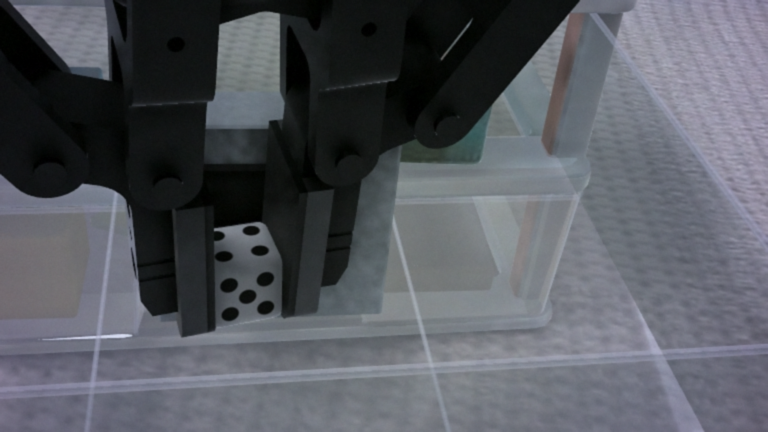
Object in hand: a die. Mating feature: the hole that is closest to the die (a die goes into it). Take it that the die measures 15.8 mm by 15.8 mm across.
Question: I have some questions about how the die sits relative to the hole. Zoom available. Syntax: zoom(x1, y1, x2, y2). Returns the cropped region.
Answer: zoom(90, 120, 330, 360)
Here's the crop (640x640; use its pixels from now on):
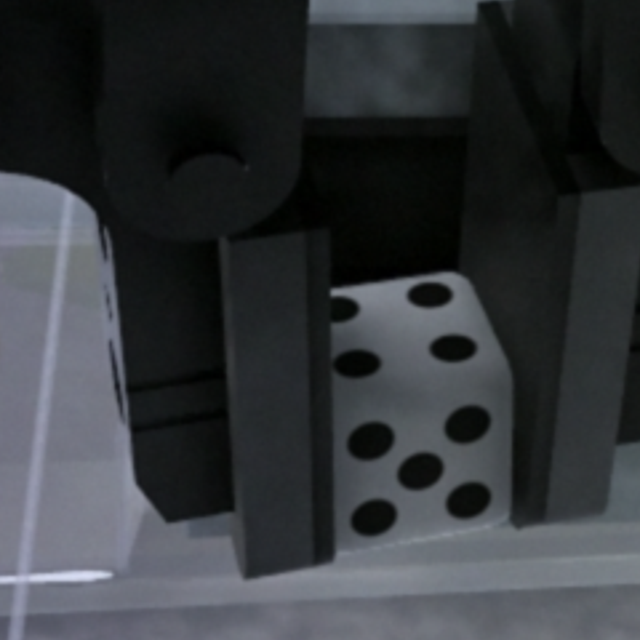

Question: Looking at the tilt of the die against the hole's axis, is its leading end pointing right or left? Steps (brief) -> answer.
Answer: Leading end at (374, 353)
10 mm back along its center line: (403, 426)
If it were straight, that would be at (376, 436)
The difference has a component of 26.7 px right
At about 13.02 px/mm, that's 26.7 / 13.02 = 2.1 mm
Its back end leans asin(2.1 / 10) = 12° that way, so its leading end points left
=> left

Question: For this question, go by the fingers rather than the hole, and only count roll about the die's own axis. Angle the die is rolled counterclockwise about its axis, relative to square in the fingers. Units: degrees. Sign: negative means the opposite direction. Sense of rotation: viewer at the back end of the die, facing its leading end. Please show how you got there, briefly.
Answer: Across its leading end, its midline runs from (279, 369) to (467, 338)
Square in the fingers, that would run from (279, 368) to (467, 339)
So it's rolled about 0°
=> 0

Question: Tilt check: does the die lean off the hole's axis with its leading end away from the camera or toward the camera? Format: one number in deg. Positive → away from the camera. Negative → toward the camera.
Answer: 4

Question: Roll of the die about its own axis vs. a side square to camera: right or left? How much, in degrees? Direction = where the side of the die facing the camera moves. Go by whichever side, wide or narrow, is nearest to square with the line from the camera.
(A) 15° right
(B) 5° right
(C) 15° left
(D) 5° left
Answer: A

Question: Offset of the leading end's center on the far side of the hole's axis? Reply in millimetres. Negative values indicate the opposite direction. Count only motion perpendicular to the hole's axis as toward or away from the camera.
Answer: 5.9
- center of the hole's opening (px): (367, 239)
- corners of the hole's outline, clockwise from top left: (233, 137), (496, 135), (491, 332), (244, 338)
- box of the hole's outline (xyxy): [233, 135, 496, 338]
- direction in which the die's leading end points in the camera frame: [-0.35, -0.54, 0.77]
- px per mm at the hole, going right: 12.4
